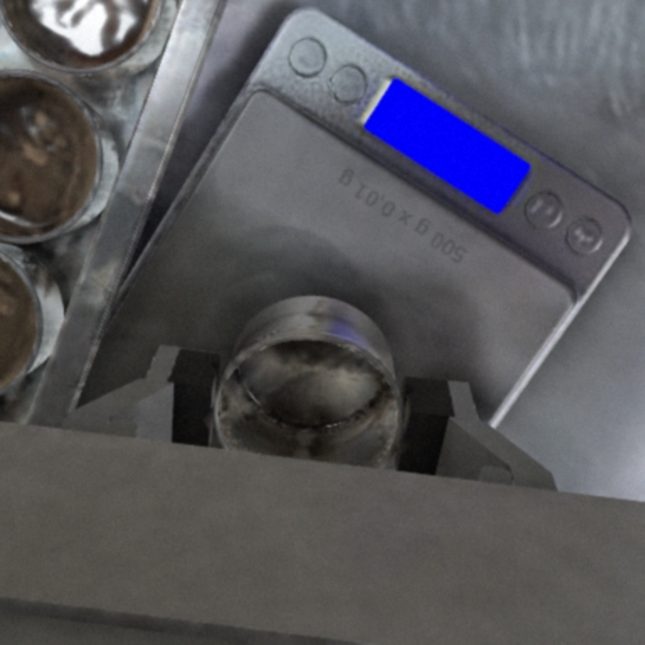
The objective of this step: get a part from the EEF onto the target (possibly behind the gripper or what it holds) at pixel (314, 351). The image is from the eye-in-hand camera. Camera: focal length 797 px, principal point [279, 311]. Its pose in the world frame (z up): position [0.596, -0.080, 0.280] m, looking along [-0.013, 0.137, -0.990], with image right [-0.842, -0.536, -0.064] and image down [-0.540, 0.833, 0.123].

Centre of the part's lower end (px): [312, 364]
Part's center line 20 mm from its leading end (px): [308, 409]
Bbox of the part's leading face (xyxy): [235, 293, 391, 428]
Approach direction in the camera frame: [0.06, -0.12, 0.99]
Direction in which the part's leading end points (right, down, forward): [0.08, -0.45, 0.89]
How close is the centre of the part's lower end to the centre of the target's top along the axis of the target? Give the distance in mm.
Can't tell exactly when looking along the axis: probably 2 to 24 mm. A side view would settle it.
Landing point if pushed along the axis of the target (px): [313, 354]
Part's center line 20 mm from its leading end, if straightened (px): [310, 380]
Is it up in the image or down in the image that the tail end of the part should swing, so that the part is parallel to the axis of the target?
Up
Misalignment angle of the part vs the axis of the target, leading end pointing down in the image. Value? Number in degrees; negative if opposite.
-20
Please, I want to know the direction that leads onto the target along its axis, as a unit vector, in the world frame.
[0.00, 0.00, -1.00]
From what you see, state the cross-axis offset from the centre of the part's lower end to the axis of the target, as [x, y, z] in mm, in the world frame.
[0.2, -0.8, 0.0]
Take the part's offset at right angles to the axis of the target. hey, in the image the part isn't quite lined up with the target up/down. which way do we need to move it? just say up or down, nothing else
up
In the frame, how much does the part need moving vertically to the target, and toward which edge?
0.8 mm, toward the top edge
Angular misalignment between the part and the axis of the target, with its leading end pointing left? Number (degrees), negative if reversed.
-1
